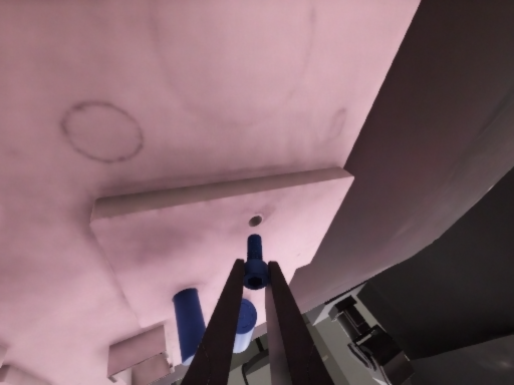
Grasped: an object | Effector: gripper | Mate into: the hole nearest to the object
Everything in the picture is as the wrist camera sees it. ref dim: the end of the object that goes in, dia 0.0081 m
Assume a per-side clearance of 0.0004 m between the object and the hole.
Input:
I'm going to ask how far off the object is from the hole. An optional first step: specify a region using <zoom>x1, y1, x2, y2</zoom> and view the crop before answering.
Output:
<zoom>200, 200, 310, 310</zoom>
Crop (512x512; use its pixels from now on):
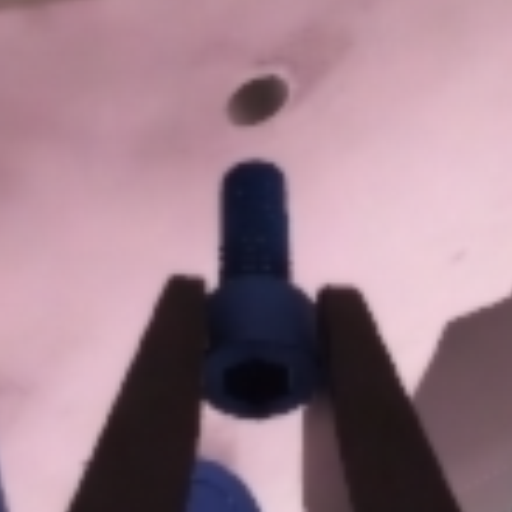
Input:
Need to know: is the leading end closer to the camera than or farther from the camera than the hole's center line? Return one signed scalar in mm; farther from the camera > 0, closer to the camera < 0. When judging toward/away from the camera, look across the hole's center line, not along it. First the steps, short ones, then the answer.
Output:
Leading end at [253, 181], hole at [258, 102]
Gap along the axis ≈ 9.0 mm
Pushed straight in, it lands at [224, 129]
Its miss has a component of 6.6 px farther from the camera
Scale that way ≈ 4.57 px/mm
Offset = 6.6 / 4.57 = 1.4 mm
Answer: 1.4
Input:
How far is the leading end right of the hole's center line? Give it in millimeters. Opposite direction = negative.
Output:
-5.6
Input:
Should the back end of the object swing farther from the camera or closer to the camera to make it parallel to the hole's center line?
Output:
Farther
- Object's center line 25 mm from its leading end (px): [256, 355]
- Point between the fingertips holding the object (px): [246, 298]
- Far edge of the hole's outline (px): [267, 119]
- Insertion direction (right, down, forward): [-0.43, -0.59, 0.69]
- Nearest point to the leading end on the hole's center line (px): [288, 152]
